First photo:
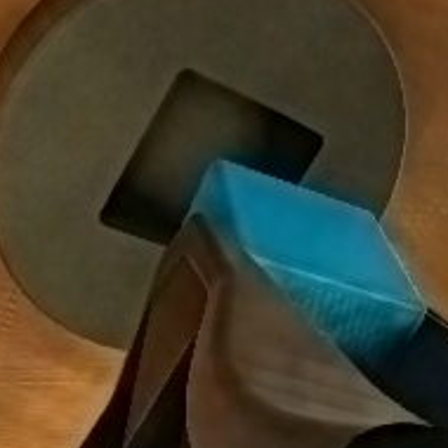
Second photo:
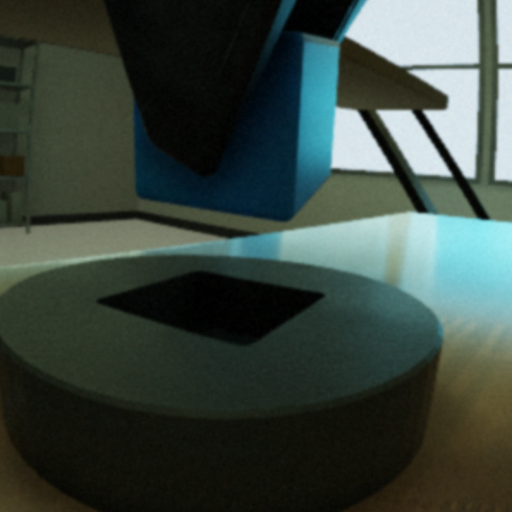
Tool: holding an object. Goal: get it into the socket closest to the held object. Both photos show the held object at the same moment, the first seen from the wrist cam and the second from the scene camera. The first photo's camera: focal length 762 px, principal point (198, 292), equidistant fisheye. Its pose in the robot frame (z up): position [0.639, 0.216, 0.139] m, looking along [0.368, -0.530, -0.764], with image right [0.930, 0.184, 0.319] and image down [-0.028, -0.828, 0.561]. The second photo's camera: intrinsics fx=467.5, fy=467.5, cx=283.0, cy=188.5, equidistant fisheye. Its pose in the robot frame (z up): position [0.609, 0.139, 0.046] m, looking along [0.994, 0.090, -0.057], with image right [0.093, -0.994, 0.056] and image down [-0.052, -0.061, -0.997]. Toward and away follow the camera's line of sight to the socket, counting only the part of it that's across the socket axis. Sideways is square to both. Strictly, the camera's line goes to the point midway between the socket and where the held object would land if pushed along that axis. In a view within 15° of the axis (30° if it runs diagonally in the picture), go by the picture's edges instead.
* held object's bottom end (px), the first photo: (261, 254)
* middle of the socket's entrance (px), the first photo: (214, 178)
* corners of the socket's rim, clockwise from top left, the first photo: (182, 65), (327, 137), (241, 273), (95, 222)
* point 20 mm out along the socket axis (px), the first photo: (255, 230)
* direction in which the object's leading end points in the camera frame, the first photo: [-0.10, -0.57, 0.82]
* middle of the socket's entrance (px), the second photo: (216, 299)
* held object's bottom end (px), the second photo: (240, 188)
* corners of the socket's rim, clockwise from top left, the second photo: (91, 300), (198, 270), (328, 293), (246, 347)
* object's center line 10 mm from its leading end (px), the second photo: (242, 135)
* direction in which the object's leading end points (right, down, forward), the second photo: [-0.05, 0.96, 0.28]
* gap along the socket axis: 21.7 mm
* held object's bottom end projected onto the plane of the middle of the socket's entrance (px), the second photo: (236, 299)
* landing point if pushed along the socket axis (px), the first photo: (217, 195)
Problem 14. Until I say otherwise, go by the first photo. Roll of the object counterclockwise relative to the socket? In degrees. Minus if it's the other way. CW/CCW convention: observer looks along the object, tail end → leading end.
8
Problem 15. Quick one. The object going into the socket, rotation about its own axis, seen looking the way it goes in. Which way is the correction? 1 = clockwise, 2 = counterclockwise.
1
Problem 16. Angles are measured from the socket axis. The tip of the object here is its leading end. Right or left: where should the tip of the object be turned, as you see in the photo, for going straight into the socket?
left
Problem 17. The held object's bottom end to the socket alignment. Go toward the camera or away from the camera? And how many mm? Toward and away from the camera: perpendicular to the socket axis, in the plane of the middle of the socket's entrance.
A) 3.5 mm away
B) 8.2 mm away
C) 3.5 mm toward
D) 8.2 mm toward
C
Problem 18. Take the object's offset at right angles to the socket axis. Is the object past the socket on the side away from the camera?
Yes
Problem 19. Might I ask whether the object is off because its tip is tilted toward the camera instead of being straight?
No
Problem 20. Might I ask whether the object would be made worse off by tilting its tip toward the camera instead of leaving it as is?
No
